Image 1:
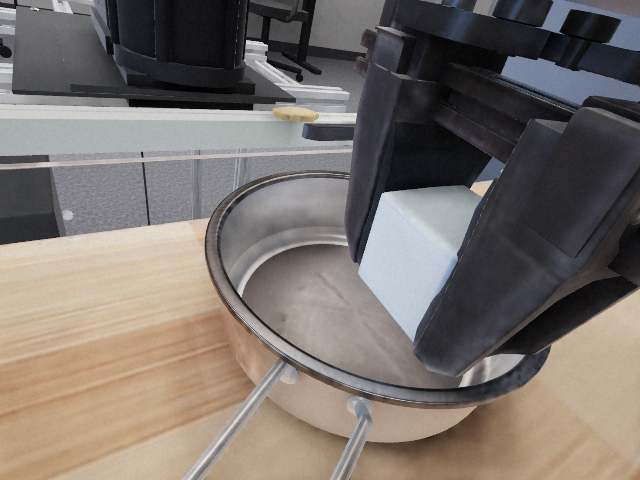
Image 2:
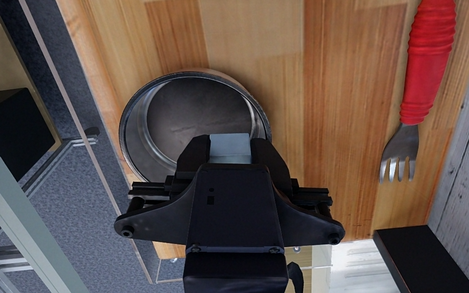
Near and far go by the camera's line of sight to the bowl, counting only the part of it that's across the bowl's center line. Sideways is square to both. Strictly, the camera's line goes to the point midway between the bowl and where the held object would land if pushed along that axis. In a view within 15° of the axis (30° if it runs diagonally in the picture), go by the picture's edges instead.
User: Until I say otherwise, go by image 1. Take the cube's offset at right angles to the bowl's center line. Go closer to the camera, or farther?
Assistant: Farther.
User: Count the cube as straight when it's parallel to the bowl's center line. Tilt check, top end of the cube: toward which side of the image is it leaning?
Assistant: Left
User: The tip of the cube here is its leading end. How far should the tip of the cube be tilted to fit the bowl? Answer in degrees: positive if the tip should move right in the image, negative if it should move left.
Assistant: -2°
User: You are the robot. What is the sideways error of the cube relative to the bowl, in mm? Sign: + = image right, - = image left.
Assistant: +15.0 mm
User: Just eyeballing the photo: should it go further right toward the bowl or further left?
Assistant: It should go further left.
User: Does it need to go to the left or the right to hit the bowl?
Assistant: left
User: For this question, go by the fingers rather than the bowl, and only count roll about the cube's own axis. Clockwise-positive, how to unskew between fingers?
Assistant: +5°
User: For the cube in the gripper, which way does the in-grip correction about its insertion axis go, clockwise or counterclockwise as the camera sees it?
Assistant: clockwise
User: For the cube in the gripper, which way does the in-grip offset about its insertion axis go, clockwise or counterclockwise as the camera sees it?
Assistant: counterclockwise
